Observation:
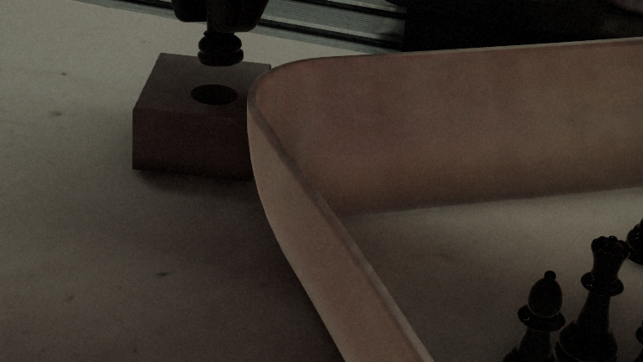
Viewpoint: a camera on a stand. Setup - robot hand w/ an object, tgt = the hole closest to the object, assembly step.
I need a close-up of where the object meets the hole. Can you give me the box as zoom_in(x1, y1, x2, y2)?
zoom_in(150, 30, 270, 150)
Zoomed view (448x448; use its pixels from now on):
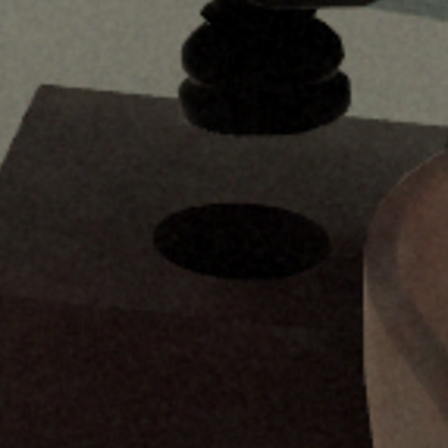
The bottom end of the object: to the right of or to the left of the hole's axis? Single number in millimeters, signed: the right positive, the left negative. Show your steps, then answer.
Lower end at x=265, y=112, hole at x=242, y=240
Gap along the axis ≈ 9.9 mm
Pushed straight in, it lands at x=260, y=232
Its miss has a component of 17.9 px to the right
Scale that way ≈ 13.4 px/mm
Offset = 17.9 / 13.4 = 1.3 mm
So: +1.3
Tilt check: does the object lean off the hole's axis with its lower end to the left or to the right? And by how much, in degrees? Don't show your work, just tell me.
right, 6 degrees
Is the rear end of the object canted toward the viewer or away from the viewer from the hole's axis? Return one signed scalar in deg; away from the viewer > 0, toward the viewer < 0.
+5
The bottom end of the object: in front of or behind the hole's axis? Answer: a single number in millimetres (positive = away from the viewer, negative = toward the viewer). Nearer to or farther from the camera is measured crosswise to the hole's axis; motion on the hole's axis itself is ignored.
+1.5
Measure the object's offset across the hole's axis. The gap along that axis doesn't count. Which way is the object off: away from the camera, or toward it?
away
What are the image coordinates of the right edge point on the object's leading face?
x=351, y=108
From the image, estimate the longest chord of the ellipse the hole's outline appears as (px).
180 px
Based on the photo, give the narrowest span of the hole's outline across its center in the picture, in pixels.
77 px
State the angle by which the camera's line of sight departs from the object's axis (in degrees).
72 degrees
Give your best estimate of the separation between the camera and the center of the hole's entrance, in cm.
33.8 cm
